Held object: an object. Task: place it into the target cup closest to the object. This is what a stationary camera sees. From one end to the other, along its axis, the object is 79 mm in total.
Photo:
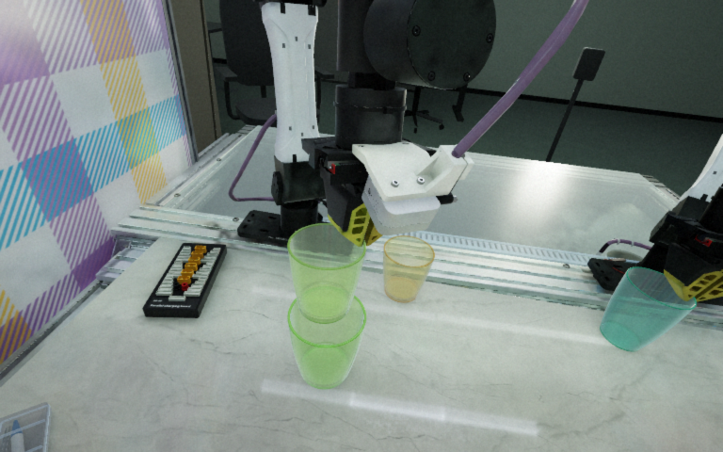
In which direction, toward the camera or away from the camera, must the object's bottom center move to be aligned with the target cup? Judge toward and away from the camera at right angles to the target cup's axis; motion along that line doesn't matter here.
toward
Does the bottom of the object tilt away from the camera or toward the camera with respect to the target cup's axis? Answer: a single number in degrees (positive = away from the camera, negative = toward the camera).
-2
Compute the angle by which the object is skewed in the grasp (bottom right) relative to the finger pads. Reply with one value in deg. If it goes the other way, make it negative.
1
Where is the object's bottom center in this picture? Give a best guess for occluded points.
(324, 305)
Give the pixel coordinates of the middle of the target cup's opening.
(327, 313)
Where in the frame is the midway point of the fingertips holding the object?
(360, 244)
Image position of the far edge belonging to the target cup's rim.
(328, 287)
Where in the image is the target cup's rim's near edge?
(326, 344)
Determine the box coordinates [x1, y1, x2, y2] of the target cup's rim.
[289, 287, 364, 344]
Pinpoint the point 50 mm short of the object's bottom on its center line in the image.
(326, 268)
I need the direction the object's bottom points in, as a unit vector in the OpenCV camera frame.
[-0.09, 0.84, 0.53]
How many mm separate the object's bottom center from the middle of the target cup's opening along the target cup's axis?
8.7 mm
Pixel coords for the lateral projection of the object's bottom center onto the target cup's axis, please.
(327, 308)
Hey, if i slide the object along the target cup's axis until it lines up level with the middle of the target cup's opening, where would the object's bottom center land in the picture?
(324, 310)
